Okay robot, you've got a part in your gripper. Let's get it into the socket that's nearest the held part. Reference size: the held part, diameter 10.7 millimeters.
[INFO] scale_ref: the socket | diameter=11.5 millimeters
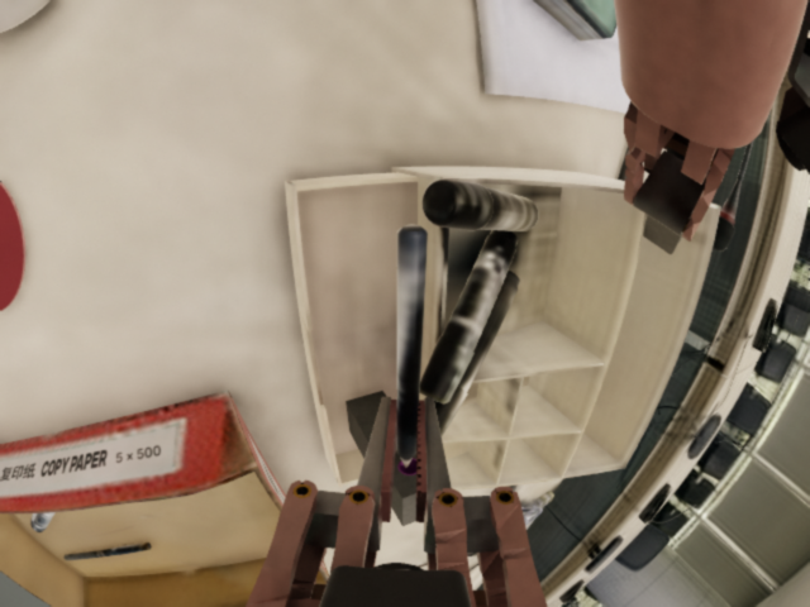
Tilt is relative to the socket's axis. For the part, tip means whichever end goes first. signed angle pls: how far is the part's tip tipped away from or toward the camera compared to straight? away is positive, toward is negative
+9°

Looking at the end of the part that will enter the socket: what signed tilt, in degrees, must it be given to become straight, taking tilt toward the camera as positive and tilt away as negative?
9°

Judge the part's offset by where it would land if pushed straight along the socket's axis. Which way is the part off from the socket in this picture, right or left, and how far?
Left, 2 mm

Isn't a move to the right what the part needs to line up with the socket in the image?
Yes

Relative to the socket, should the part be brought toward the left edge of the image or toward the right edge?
It should be brought toward the right edge.
